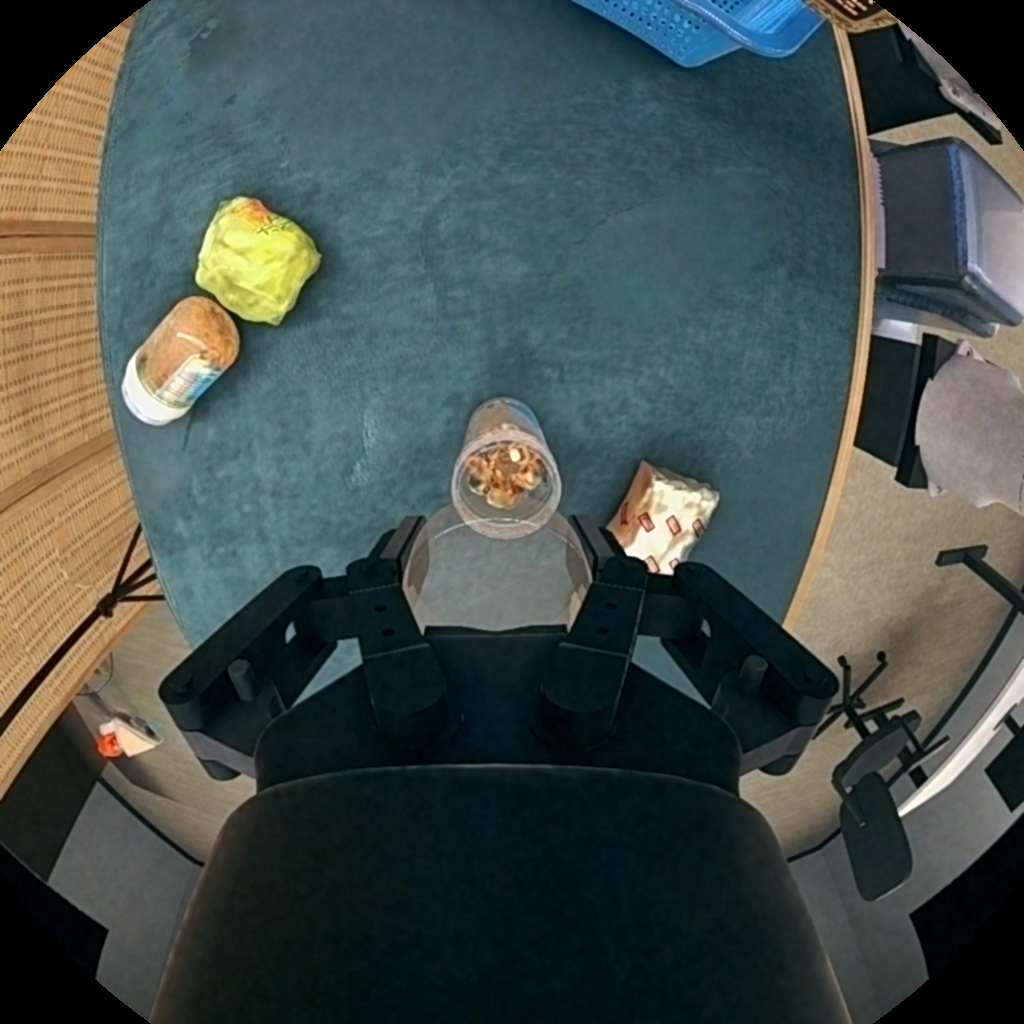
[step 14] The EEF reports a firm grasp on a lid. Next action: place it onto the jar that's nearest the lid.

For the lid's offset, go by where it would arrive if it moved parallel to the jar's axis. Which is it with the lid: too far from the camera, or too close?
Too close to the camera, 9.1 mm.
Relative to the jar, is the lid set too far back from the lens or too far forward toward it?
Too far forward toward the lens, 9.1 mm.
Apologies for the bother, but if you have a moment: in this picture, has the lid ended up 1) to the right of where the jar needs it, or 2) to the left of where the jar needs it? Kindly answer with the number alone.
2
